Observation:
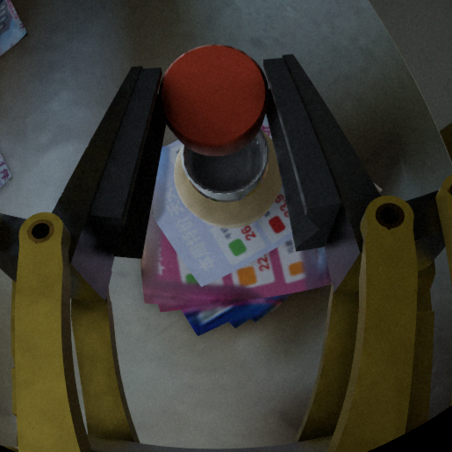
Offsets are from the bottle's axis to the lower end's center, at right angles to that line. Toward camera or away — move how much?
18.0 mm toward the camera.
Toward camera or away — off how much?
18.0 mm away from the camera.
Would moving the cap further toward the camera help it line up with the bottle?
Yes
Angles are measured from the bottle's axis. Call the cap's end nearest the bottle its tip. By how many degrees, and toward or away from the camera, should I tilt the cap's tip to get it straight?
4 degrees, toward the camera.
